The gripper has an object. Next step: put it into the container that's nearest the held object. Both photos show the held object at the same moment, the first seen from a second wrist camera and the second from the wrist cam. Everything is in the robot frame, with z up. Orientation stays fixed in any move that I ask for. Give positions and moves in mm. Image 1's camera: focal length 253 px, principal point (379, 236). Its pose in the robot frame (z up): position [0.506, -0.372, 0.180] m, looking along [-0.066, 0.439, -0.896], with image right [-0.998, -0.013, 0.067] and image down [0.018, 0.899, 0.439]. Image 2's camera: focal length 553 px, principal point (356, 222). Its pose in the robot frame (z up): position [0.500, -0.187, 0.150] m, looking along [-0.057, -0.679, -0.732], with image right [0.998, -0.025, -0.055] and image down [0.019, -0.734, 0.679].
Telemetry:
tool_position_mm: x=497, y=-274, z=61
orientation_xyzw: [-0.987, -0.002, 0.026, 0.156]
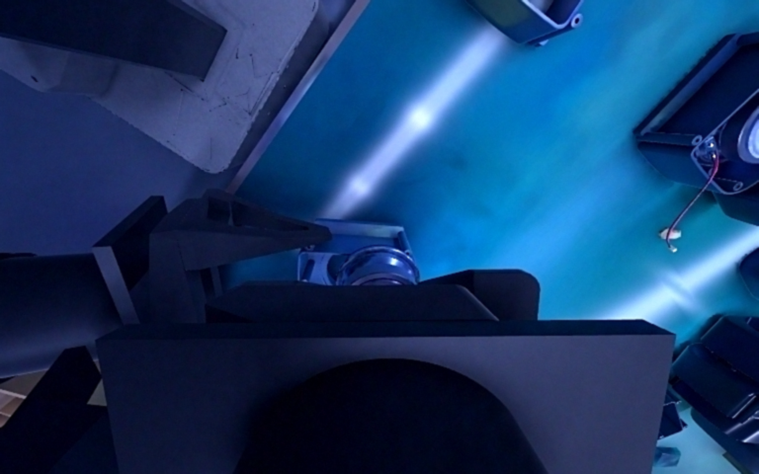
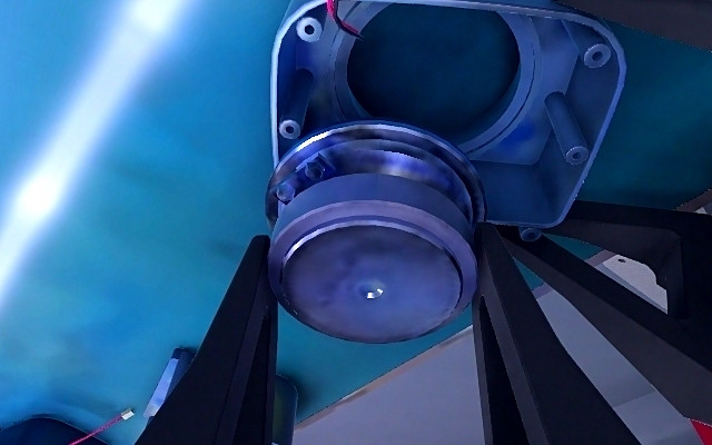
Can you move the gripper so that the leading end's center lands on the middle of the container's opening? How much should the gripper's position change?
x=15, y=17, z=-12
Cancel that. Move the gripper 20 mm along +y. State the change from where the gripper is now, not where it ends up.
x=0, y=20, z=0
